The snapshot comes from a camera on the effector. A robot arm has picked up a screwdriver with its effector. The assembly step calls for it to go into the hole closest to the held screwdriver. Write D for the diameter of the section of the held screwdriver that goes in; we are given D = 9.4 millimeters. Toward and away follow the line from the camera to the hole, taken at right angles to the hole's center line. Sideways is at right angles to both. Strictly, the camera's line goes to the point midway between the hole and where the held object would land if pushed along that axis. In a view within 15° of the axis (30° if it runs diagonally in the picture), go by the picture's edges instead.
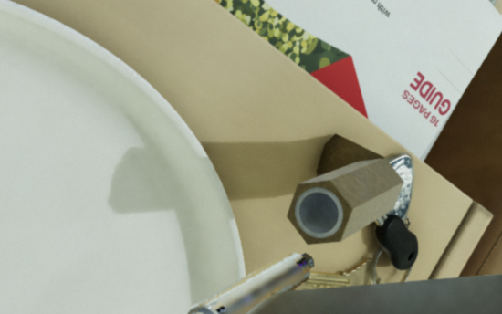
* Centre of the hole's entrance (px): (318, 212)
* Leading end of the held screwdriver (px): (311, 258)
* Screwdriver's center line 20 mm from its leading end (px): (279, 278)
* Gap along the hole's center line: 27.4 mm
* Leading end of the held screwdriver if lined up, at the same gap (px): (283, 230)
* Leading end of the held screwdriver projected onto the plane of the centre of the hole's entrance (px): (344, 238)
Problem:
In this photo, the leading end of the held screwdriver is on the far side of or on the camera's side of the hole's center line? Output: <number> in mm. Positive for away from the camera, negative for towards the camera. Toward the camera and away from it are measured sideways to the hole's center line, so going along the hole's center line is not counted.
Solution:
-3.3
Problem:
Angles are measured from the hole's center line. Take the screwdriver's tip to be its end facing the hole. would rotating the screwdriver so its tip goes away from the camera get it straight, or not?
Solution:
yes
